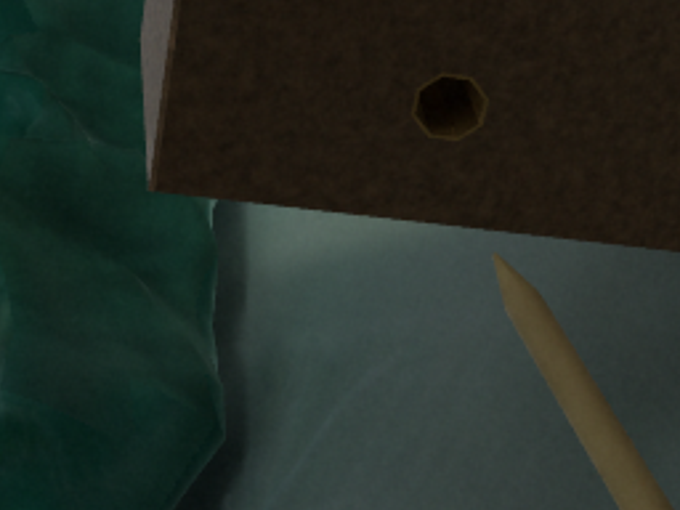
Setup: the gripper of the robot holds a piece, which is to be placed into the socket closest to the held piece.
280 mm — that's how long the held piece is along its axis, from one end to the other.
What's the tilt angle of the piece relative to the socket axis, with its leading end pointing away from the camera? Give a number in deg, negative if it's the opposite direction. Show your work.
If it were straight, the piece would be seen about 33° from end-on
It's seen about 31° from end-on
Its rear end leans 33 - 31 = 2° closer to the camera, so its leading end points farther from the camera
Final answer: 2

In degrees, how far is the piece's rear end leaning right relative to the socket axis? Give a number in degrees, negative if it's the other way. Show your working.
Leading end at (495, 255)
30 mm back along its center line: (575, 389)
If it were straight, that would be at (549, 407)
The difference has a component of 30.6 px right
At about 10.08 px/mm, that's 30.6 / 10.08 = 3.0 mm
Its rear end leans asin(3.0 / 30) = 6° that way, so its leading end points left
Final answer: 6

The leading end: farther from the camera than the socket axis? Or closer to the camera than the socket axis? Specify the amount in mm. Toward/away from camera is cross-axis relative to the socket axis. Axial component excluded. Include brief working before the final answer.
Leading end at (495, 255), socket at (450, 107)
Gap along the axis ≈ 30.6 mm
Pushed straight in, it lands at (451, 132)
Its miss has a component of 25.0 px farther from the camera
Scale that way ≈ 7.07 px/mm
Offset = 25.0 / 7.07 = 3.5 mm
Final answer: 3.5 mm farther

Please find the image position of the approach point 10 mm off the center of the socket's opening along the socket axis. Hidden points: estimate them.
(463, 143)

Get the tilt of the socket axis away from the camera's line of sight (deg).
28

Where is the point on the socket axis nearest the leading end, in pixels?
(493, 228)

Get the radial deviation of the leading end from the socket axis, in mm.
3.6
